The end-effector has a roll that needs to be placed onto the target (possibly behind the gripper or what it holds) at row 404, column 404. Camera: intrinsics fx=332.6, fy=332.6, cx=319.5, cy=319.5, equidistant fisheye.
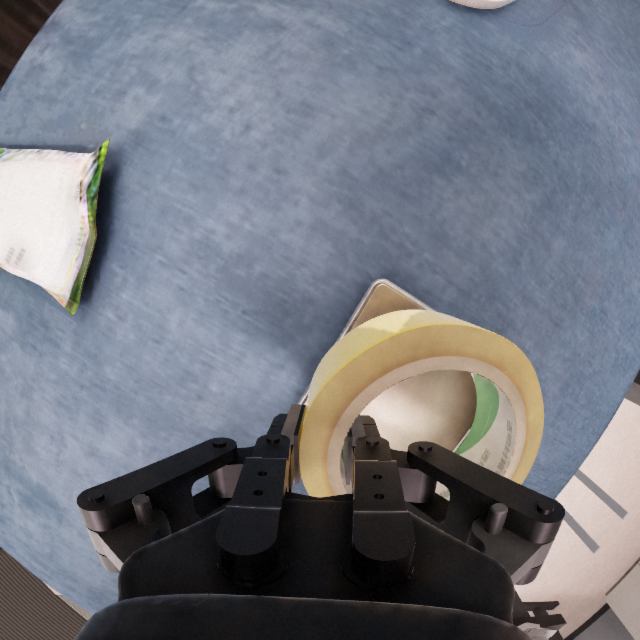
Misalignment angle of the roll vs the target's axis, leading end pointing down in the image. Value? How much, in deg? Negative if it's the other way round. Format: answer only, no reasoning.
1
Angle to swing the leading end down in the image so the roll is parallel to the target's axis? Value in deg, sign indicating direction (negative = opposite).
-1
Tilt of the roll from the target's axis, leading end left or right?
Right
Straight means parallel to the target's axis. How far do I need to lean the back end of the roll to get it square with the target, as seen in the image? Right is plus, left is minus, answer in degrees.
4°
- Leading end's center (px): (409, 410)
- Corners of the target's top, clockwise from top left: (379, 278), (511, 367), (417, 496), (280, 436)
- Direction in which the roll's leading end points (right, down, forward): [0.04, -0.15, 0.99]
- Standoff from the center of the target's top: 9 mm
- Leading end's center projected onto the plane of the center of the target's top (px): (404, 403)
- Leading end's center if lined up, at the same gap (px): (408, 411)
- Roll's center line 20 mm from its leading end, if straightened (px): (420, 428)
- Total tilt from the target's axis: 4°
